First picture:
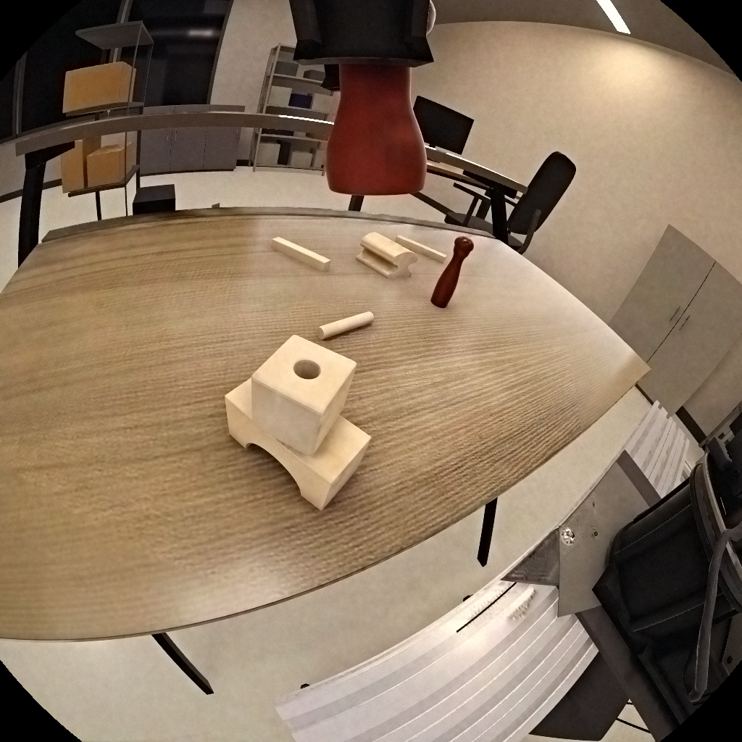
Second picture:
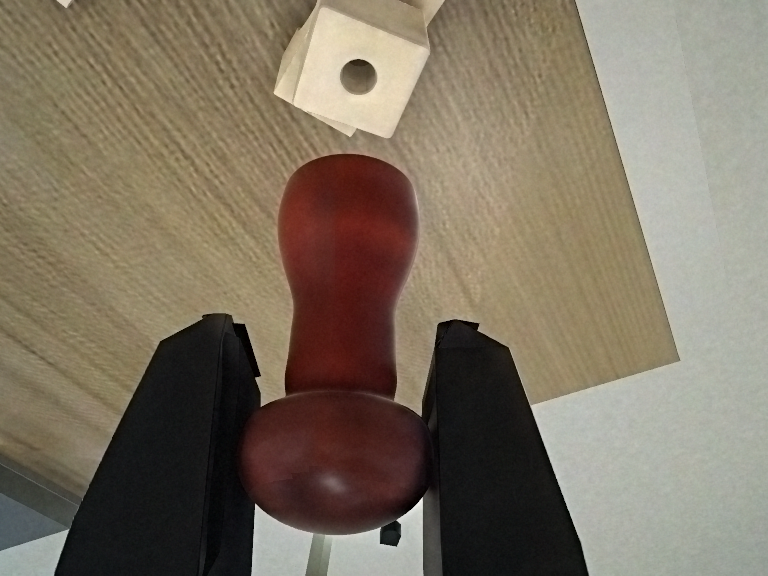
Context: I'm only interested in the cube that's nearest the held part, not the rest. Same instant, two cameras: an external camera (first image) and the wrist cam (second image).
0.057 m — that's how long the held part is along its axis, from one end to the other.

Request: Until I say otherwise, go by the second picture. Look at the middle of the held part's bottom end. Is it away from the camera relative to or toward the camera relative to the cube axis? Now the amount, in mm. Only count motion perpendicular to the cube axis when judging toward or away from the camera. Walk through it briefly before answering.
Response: The second picture: leading end at [350, 197], cube at [358, 79]
The first picture: leading end at [376, 188], cube at [306, 368]
Let g be the gap along the axis, d the offset away from the second picture's camera, and s the offset to the right in the second picture
s ≈ -0.7 mm
In the second picture it looks 20.3 mm out along the axis: 0.42 g + 0.91 d = 20.3
In the first picture it looks 47.4 mm out along the axis: 0.72 g + 0.06 d - 0.69 s = 47.4
Solving: g = 65.8 mm, d = -8.1 mm
Final answer: toward, 8.1 mm

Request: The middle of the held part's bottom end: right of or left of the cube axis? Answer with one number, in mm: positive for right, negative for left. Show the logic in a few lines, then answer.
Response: Leading end at [350, 197], cube at [358, 79]
Gap along the axis ≈ 65.5 mm
Pushed straight on, it lands at [356, 49]
Its miss has a component of 2.8 px left
Scale that way ≈ 3.81 px/mm
Offset = 2.8 / 3.81 = 0.7 mm
Final answer: -0.7

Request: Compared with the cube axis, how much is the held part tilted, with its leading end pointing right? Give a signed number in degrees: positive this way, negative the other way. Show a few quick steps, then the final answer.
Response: Leading end at [350, 197]
50 mm back along its center line: [335, 478]
If it were straight, that would be at [341, 436]
The difference has a component of 5.1 px left
At about 7.68 px/mm, that's 5.1 / 7.68 = 0.7 mm
Its back end leans asin(0.7 / 50) = 1° that way, so its leading end points right
Final answer: +1

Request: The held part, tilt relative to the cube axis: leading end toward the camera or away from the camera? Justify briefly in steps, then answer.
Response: If it were straight, the held part would be seen about 35° from end-on
It's seen about 51° from end-on
Its back end leans 51 - 35 = 16° away from the camera, so its leading end points toward the camera
Final answer: toward
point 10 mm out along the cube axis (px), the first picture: [310, 347]
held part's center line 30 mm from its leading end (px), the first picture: [375, 74]
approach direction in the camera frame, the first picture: [-0.26, 0.71, 0.66]
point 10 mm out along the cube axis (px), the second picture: [357, 96]
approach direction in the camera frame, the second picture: [-0.02, -0.69, 0.72]
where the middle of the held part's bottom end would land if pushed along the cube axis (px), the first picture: [328, 371]
